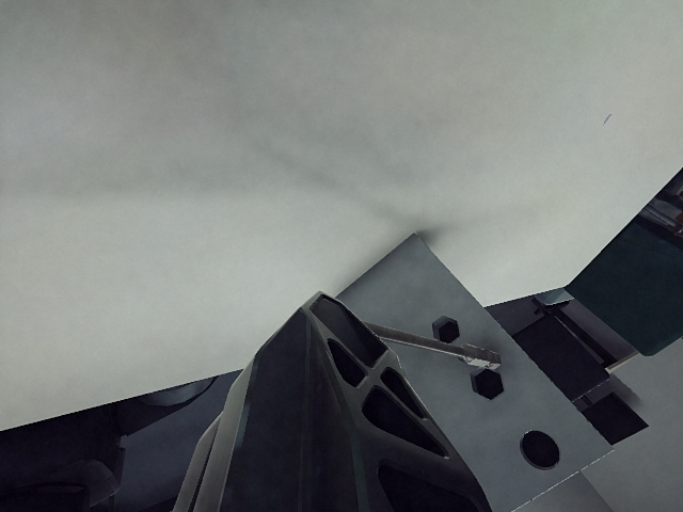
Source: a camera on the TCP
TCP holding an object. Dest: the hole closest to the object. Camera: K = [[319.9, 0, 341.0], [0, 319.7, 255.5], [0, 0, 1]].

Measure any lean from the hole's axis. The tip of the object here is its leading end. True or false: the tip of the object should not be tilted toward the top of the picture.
True
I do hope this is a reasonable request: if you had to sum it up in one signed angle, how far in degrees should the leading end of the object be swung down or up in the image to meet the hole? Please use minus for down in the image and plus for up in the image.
-2°
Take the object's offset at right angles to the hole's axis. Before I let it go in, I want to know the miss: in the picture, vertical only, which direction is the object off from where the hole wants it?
Up
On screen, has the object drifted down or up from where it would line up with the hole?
Up
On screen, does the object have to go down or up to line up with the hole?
Down
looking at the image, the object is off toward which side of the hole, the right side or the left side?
the right side
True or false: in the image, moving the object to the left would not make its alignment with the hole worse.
True
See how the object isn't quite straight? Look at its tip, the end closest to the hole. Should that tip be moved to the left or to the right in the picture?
Left
